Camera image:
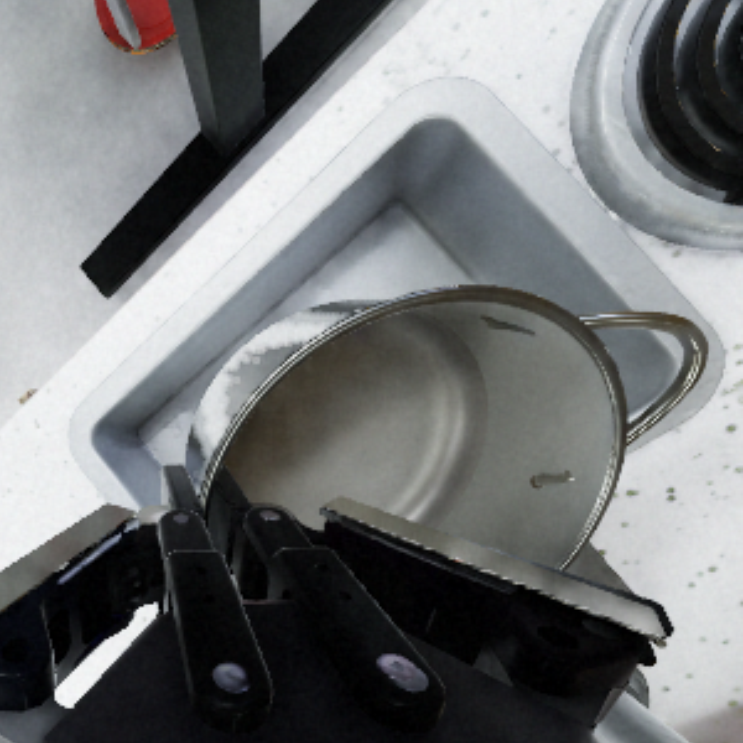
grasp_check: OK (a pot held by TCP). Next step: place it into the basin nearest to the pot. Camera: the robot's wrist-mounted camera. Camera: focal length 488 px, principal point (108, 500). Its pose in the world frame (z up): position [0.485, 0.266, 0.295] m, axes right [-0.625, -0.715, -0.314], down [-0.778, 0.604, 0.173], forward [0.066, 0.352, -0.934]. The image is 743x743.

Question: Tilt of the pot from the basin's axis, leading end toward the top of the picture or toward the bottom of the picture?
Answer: Up
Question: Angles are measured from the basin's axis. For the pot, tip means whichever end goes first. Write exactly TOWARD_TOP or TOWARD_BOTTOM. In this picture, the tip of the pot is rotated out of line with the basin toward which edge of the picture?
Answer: TOWARD_TOP
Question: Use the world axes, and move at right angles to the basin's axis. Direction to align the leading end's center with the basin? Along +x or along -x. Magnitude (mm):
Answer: +x, 5.2 mm
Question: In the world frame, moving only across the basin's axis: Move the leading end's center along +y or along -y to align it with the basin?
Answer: -y
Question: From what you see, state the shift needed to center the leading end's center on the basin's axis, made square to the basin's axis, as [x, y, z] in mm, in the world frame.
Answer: [5.2, -17.5, 0.0]
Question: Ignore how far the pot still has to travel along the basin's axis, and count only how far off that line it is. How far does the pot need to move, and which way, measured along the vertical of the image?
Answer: 15.4 mm toward the top
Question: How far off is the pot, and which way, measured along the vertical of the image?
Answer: 15.4 mm toward the bottom
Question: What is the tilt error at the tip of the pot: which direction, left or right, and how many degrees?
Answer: Left, 20°
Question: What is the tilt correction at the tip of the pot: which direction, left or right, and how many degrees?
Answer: Right, 20°
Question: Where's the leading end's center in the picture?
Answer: (318, 449)
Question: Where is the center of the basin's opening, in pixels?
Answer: (333, 411)
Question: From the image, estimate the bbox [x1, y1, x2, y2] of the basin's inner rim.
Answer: [80, 97, 698, 648]
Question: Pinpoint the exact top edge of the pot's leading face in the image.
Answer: (347, 317)
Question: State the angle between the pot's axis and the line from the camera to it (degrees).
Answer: 33°
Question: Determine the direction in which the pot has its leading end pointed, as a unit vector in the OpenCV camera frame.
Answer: [-0.05, -0.44, 0.89]
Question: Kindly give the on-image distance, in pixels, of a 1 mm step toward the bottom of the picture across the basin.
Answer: 2.0
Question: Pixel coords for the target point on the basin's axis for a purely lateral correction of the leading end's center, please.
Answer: (347, 412)
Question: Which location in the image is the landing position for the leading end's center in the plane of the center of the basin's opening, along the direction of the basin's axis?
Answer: (310, 441)
